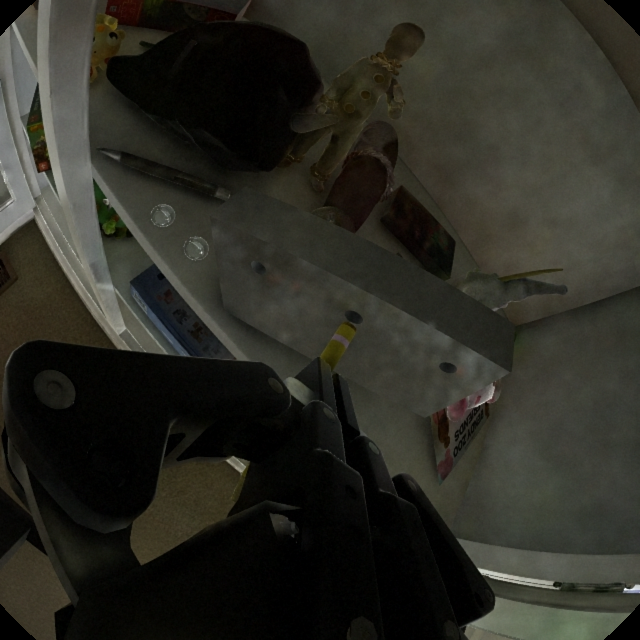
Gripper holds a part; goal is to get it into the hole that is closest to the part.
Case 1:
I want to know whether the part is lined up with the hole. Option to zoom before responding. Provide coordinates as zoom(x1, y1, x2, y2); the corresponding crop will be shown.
zoom(290, 280, 390, 380)
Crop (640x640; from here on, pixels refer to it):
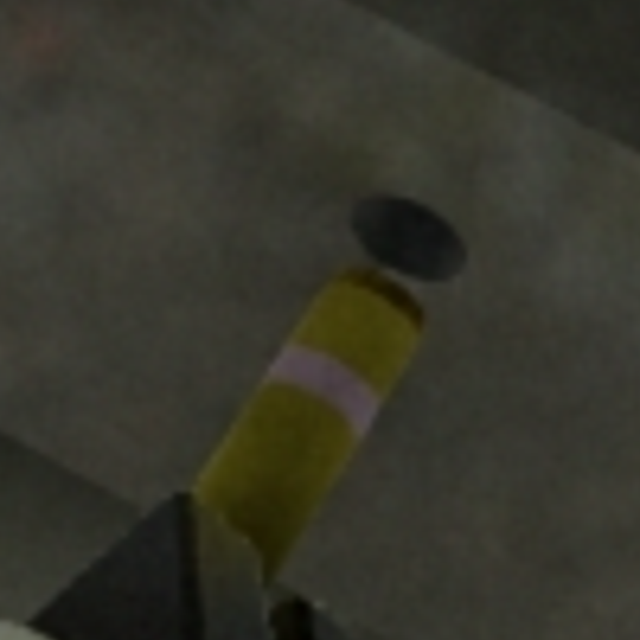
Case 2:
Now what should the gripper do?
Swing the part's tail end 4° right and 4° towards the camera, pivoting on its leading end. Then slide it straight in.
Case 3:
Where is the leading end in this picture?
(382, 297)
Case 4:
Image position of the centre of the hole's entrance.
(407, 238)
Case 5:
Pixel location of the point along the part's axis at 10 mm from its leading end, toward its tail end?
(316, 403)
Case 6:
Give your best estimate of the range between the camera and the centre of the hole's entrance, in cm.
14.1 cm
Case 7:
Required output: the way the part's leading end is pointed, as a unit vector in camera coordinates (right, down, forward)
[0.51, -0.73, 0.45]
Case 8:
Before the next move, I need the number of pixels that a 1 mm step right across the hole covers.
13.4
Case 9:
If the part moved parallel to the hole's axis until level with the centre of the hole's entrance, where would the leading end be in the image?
(411, 241)
